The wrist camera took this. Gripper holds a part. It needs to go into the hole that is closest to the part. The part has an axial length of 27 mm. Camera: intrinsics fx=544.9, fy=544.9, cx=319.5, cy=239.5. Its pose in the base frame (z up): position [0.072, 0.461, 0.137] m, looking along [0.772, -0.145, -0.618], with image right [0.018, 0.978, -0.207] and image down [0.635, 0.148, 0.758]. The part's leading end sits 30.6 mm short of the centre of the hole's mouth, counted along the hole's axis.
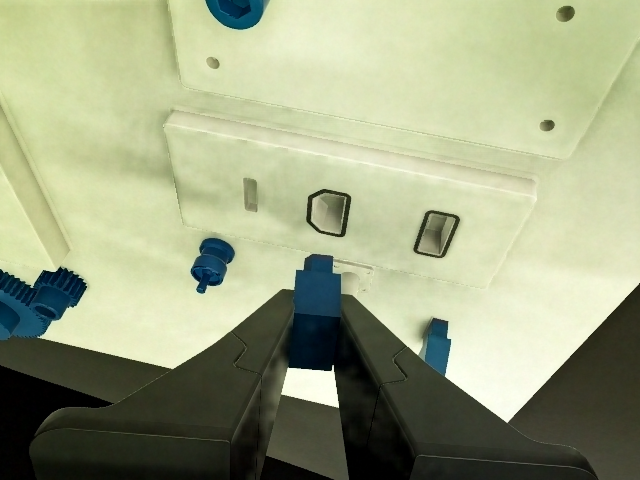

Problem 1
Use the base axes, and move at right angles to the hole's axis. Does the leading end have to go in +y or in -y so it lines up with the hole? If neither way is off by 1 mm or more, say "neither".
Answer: -y

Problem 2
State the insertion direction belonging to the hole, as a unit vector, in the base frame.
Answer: [0.00, 0.00, -1.00]

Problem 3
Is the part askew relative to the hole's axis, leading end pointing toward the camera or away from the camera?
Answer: Away

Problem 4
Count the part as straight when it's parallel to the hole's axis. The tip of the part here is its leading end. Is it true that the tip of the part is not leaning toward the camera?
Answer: Yes

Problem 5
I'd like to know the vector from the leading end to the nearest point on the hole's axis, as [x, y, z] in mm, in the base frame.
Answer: [6.1, -2.7, 0.0]

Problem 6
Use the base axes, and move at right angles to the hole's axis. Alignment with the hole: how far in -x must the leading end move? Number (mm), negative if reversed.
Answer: -6.1

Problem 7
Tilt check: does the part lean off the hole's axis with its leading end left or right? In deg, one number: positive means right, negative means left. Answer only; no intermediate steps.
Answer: -8

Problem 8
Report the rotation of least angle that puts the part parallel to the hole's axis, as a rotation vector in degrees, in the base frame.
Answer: [10, 13, 0]

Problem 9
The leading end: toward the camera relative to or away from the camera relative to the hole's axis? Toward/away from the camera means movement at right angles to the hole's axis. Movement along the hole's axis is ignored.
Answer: Toward

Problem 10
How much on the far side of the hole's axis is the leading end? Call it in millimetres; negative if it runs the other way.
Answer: -6.5

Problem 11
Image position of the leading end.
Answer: (316, 275)

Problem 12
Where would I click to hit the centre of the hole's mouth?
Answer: (327, 213)

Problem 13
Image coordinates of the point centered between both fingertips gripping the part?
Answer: (319, 302)

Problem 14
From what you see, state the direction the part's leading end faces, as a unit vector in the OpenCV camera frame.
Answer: [0.03, -0.61, 0.79]

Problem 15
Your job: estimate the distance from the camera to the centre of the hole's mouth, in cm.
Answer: 18.6 cm

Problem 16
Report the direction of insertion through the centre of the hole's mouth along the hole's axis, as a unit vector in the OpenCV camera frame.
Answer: [0.21, -0.76, 0.62]

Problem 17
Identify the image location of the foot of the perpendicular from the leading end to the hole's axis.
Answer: (308, 286)

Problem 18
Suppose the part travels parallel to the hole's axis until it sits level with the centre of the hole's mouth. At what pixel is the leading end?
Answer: (335, 202)

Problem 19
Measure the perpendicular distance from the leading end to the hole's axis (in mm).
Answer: 6.7

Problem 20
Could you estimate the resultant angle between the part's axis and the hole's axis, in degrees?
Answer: 17
